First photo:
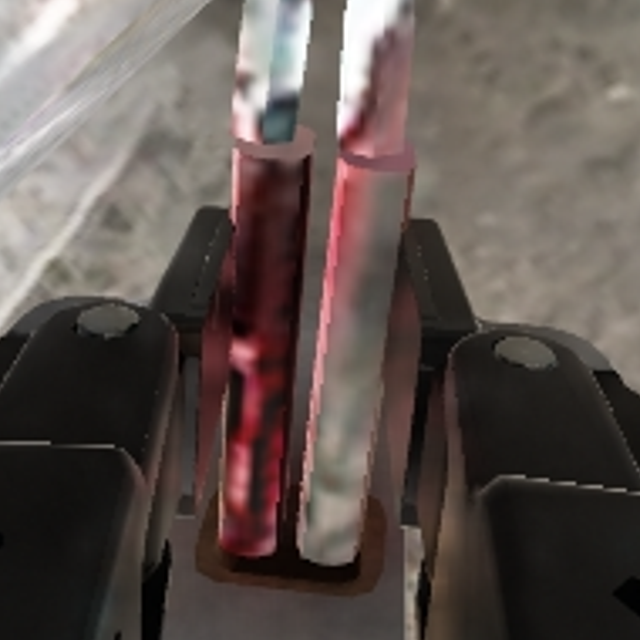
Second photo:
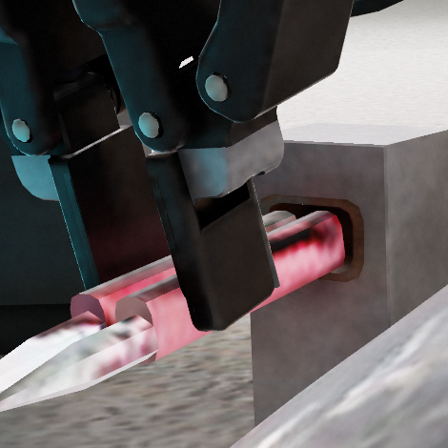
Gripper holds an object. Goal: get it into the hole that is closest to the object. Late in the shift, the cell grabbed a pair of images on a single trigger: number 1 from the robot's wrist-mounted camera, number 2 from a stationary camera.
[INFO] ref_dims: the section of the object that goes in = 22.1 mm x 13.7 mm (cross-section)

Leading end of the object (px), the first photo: (291, 524)
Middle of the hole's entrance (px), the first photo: (292, 533)
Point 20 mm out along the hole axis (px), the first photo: (293, 440)
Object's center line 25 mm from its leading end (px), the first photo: (303, 393)
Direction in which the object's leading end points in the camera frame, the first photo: [-0.09, 0.93, 0.35]
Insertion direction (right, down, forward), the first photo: [-0.02, 0.89, 0.45]
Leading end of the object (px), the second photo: (305, 239)
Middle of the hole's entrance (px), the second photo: (309, 237)
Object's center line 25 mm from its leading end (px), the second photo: (236, 271)
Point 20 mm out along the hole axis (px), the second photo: (258, 254)
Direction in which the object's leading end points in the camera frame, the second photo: [0.62, -0.27, 0.73]
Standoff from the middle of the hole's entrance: 1.9 mm
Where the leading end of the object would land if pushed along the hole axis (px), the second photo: (310, 238)
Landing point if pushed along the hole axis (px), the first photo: (291, 533)

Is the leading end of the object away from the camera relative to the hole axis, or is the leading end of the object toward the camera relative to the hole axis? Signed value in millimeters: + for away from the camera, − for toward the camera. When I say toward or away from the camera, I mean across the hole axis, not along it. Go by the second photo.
-0.2

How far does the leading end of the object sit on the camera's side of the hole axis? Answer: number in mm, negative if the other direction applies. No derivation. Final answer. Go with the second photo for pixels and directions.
0.2

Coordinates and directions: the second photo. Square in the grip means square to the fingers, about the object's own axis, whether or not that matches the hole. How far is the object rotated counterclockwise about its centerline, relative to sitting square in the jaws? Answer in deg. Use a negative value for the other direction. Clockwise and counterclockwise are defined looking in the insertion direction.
0

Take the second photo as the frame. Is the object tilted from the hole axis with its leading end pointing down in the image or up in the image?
Up

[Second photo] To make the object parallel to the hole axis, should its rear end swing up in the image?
Yes

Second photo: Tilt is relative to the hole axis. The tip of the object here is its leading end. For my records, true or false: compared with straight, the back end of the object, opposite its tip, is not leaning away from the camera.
False

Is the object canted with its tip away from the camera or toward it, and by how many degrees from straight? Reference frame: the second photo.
Tip toward the camera, 5°

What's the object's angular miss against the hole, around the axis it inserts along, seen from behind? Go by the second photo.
5 degrees counterclockwise

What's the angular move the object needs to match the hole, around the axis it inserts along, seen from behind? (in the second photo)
5 degrees clockwise

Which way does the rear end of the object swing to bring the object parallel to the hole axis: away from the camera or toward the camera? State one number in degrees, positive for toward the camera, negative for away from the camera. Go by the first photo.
6
